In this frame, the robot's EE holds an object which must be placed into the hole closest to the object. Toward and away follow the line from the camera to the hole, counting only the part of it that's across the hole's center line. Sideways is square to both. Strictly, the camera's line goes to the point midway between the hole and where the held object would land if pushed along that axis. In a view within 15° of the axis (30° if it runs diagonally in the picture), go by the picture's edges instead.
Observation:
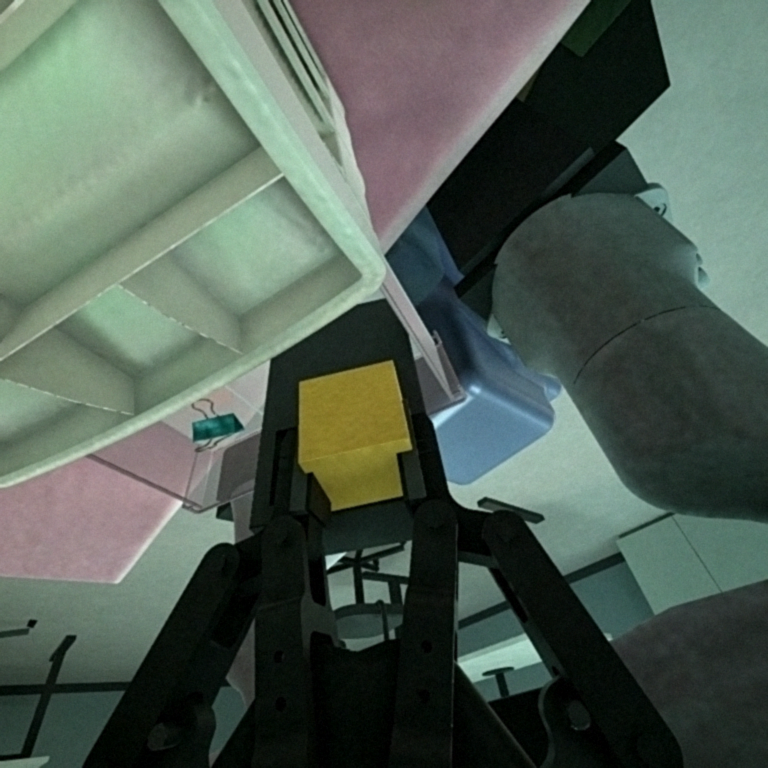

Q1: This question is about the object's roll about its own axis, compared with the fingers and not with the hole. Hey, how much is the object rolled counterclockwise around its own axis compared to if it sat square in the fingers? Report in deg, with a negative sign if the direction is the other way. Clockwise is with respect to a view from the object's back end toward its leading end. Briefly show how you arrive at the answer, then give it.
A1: Across its leading end, its midline runs from (328, 470) to (414, 451)
Square in the fingers, that would run from (328, 466) to (415, 455)
So it's rolled about 6° counterclockwise
Final answer: 6
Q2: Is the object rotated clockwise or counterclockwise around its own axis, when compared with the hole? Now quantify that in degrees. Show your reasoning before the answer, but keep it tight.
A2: Across its leading end, its midline runs from (328, 470) to (414, 451)
Matched to the hole, that would run from (328, 469) to (414, 452)
So it's rolled about 2° counterclockwise
Final answer: 2° counterclockwise
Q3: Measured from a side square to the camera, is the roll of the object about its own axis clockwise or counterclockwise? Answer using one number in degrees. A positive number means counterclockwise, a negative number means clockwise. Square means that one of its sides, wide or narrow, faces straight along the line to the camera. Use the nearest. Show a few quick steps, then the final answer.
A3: Across its leading end, its midline runs from (328, 470) to (414, 451)
Square to the camera, that would run from (330, 478) to (411, 444)
So it's rolled about 13° clockwise
Final answer: -13
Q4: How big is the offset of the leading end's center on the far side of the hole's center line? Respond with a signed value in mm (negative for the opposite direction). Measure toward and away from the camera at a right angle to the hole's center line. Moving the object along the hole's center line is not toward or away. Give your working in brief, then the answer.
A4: Leading end at (371, 461), hole at (314, 457)
Gap along the axis ≈ 2.5 mm
Pushed straight in, it lands at (372, 464)
Its miss has a component of 33.5 px toward the camera
Scale that way ≈ 1.99 px/mm
Offset = 33.5 / 1.99 = 16.8 mm
Final answer: -16.8
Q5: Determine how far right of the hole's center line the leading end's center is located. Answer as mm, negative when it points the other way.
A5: 19.7
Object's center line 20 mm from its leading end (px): (359, 432)
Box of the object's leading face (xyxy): [327, 417, 423, 511]
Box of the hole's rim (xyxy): [268, 414, 359, 506]
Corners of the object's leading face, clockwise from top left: (327, 435), (406, 417), (423, 491), (330, 511)
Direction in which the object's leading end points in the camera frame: [0.19, 0.65, 0.73]
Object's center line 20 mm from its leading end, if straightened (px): (359, 432)
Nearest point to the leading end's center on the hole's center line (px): (312, 454)
